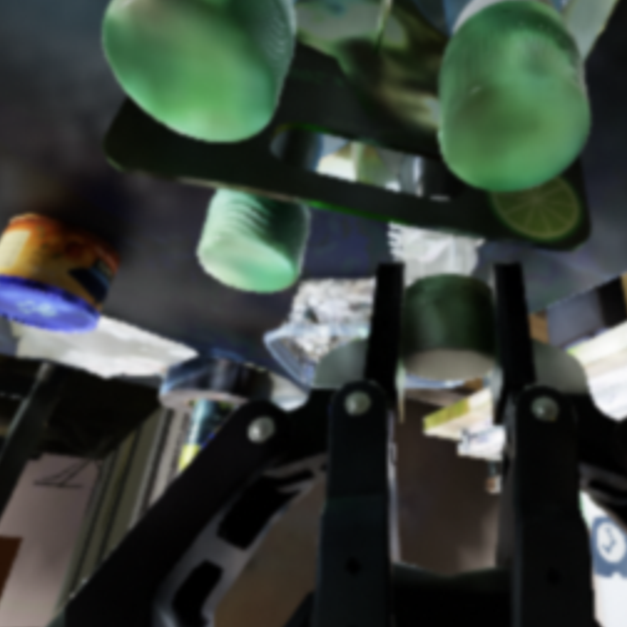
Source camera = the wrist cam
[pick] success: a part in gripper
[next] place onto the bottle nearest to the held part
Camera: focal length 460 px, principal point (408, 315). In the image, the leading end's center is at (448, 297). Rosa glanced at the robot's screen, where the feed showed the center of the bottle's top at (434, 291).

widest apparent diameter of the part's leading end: 92 px
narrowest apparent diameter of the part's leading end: 45 px
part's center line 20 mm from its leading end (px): (447, 366)
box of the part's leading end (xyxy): [402, 273, 494, 318]
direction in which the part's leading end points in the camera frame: [0.05, -0.89, 0.46]
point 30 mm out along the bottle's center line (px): (432, 394)
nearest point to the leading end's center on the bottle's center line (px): (434, 300)
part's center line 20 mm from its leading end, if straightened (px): (447, 366)
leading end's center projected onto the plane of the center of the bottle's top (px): (448, 288)
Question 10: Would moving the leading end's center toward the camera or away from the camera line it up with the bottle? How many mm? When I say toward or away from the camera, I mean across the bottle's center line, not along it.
away, 2 mm
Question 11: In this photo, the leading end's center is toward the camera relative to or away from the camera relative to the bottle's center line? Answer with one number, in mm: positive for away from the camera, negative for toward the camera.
-2
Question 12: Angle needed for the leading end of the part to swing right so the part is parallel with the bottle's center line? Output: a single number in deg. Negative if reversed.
0.1
